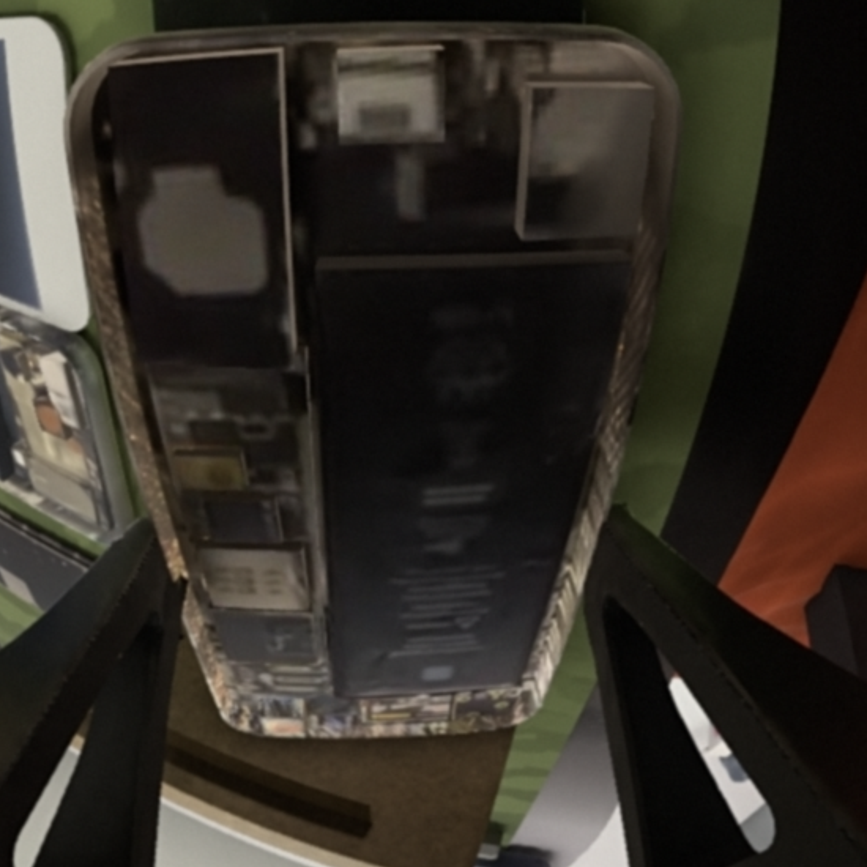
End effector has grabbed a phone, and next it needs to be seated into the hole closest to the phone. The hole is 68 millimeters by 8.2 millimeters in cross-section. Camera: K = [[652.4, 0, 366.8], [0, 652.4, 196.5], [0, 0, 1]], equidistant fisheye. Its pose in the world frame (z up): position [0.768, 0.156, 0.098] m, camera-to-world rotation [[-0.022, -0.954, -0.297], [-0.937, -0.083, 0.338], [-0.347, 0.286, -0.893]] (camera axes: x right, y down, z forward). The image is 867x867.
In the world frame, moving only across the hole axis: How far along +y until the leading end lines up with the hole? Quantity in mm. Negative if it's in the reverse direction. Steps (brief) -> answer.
Move right ≈ -35.8 mm, along [0.00, -0.81, -0.58]
Move to the far side ≈ -2.5 mm, along [0.00, 0.58, -0.81]
y: -35.8 × -0.81 + -2.5 × 0.58 = 27.5 mm
=> 27.5
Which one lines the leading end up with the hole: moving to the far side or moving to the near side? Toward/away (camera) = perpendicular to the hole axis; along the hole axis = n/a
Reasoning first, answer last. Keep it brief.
Leading end at (381, 727), hole at (220, 769)
Gap along the axis ≈ 2.2 mm
Pushed straight in, it lands at (381, 731)
Its miss has a component of 9.5 px to the far side
Scale that way ≈ 3.84 px/mm
Offset = 9.5 / 3.84 = 2.5 mm
=> near side
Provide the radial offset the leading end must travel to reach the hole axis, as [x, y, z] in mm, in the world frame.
[0.0, 27.7, 22.8]
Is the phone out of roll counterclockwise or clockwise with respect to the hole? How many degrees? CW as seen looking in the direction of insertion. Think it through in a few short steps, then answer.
Across its leading end, its midline runs from (251, 725) to (510, 717)
Matched to the hole, that would run from (264, 688) to (509, 756)
So it's rolled about 21° counterclockwise
=> 21 degrees counterclockwise
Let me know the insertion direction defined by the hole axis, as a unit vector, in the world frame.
[-1.00, 0.00, 0.00]
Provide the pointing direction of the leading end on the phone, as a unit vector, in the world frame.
[-1.00, 0.02, -0.02]
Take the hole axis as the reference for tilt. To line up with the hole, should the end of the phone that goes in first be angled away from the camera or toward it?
toward
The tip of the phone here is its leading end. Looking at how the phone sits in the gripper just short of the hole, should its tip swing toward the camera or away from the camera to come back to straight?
Its tip should swing 2° toward the camera.
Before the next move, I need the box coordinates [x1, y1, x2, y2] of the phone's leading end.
[251, 705, 513, 736]
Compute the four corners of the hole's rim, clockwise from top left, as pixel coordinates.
(104, 694), (380, 808), (365, 840), (85, 717)
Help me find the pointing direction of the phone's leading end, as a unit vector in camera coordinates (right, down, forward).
[0.02, 0.95, 0.32]
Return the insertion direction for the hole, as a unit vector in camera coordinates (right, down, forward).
[0.02, 0.95, 0.30]
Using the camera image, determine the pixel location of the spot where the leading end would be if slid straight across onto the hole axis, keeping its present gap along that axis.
(218, 765)
